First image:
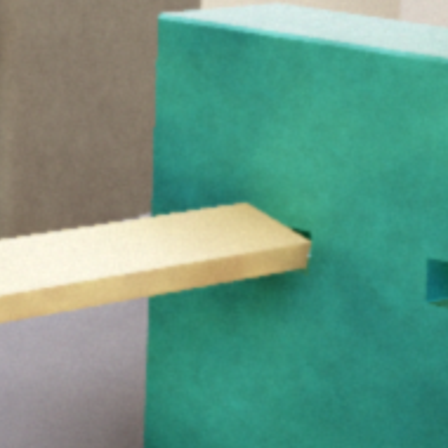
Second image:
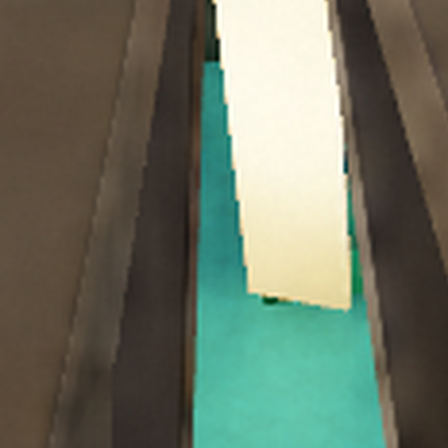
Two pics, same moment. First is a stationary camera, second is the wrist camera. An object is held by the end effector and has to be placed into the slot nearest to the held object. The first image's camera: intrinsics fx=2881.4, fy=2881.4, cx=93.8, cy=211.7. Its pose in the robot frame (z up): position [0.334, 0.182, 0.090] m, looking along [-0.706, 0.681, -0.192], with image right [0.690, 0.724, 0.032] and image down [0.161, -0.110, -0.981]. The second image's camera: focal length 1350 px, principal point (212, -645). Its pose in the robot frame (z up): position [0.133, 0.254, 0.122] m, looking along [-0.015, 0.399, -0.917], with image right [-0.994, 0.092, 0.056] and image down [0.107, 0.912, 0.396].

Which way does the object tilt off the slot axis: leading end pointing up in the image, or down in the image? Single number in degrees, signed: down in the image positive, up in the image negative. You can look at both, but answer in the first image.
0
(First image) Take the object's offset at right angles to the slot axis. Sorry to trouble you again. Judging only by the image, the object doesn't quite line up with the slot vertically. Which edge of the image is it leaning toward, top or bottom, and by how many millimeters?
Top, 1 mm
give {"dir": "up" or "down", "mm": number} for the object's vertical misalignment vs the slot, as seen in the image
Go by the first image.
{"dir": "up", "mm": 1}
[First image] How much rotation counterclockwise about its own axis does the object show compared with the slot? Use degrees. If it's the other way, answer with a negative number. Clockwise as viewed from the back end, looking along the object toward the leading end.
-14
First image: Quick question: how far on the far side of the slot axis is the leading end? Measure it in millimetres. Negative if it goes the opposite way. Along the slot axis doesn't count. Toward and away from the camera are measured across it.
-2
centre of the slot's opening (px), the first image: (266, 244)
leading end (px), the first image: (278, 234)
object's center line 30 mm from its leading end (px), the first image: (68, 268)
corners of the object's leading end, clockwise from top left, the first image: (246, 202), (316, 241), (309, 267), (240, 227)
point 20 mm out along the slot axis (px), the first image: (133, 267)
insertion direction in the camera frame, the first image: [0.72, -0.11, 0.68]
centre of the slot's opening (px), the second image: (318, 276)
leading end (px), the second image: (300, 289)
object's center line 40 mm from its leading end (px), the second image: (278, 20)
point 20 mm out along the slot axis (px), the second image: (306, 150)
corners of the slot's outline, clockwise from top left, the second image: (259, 261), (371, 247), (378, 291), (263, 305)
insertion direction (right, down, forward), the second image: [0.09, 0.91, 0.40]
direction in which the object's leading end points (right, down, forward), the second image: [0.08, 0.91, 0.40]
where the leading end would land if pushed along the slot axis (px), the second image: (300, 292)
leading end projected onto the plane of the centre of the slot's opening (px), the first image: (281, 233)
